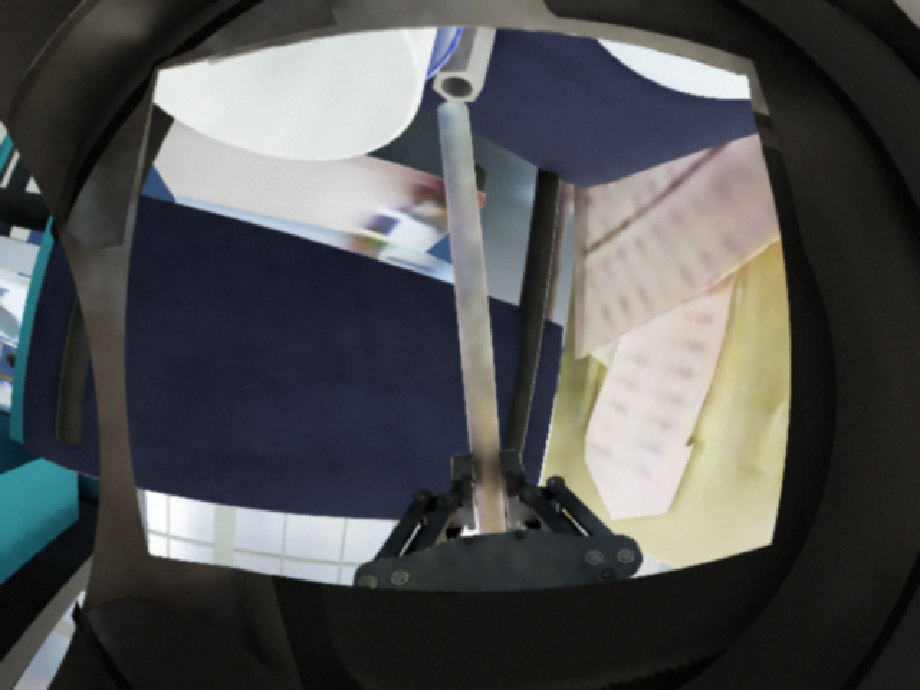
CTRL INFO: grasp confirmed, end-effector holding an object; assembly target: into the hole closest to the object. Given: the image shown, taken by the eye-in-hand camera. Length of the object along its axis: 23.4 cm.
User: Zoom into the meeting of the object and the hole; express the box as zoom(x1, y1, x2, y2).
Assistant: zoom(370, 50, 520, 200)
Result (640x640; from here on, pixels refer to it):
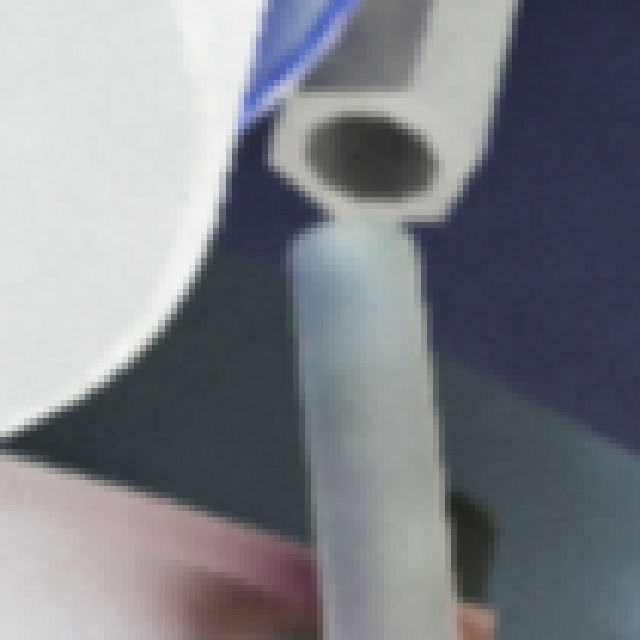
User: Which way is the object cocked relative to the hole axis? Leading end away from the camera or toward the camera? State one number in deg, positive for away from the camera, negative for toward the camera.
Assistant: -11
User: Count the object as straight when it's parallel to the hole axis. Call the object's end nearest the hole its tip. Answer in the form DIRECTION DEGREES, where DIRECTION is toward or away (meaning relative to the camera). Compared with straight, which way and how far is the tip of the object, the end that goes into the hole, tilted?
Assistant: toward 11
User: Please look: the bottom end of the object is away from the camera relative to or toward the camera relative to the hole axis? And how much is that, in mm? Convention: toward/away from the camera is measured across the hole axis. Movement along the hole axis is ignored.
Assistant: 1 mm away
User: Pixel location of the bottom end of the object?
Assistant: (351, 245)
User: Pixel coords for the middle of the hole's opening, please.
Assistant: (371, 158)
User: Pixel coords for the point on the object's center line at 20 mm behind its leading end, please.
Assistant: (369, 415)
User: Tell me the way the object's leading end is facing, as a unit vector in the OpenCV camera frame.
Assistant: [-0.09, -0.99, -0.11]
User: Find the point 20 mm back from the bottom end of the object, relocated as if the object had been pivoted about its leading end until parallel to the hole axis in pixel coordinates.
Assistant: (314, 392)
